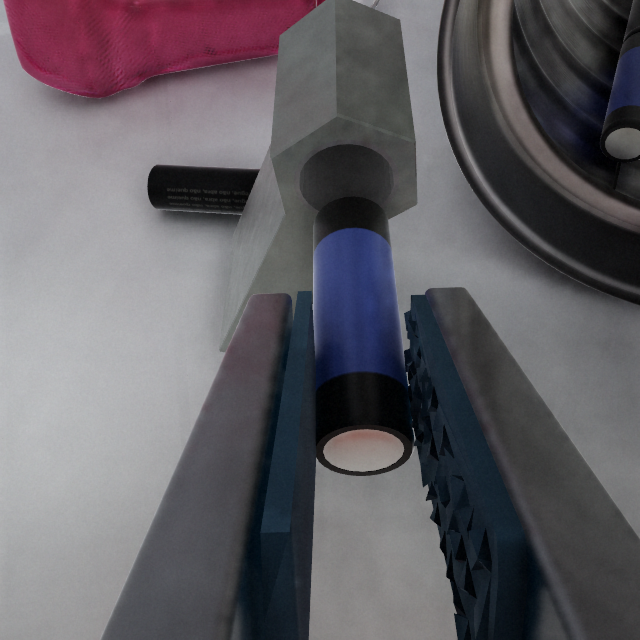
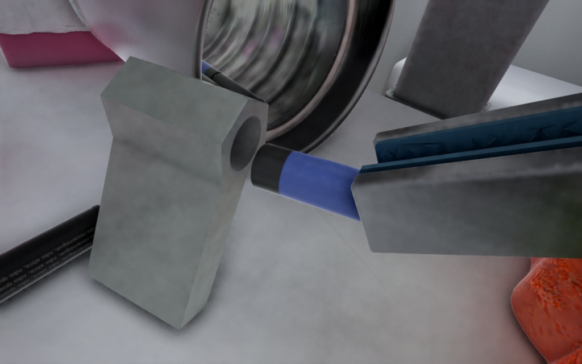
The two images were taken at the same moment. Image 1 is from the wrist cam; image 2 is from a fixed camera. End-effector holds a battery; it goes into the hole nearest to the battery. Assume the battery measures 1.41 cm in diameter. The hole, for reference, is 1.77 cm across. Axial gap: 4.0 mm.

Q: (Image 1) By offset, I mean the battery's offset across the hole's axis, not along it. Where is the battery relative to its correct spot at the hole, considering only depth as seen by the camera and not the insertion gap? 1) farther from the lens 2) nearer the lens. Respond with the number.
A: 1
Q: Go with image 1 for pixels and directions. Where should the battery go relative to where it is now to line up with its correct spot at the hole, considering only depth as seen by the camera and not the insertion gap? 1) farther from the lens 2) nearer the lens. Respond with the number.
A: 2
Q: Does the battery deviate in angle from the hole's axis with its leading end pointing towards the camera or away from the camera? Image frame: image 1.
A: away
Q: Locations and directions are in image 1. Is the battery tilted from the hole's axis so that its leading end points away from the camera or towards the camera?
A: away
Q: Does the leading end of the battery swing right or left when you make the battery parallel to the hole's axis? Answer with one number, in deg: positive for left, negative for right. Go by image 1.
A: -1
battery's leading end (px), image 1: (350, 220)
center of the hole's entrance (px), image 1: (346, 182)
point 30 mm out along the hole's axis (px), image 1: (349, 310)
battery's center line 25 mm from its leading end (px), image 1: (356, 316)
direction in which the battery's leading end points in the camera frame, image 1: [0.00, -0.74, 0.68]
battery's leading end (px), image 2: (257, 163)
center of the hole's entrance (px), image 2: (246, 144)
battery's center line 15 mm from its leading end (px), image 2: (301, 177)
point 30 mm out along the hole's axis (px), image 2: (339, 181)
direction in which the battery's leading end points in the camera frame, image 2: [-0.91, -0.29, 0.28]
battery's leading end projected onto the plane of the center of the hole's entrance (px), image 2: (246, 159)
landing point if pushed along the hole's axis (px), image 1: (350, 205)
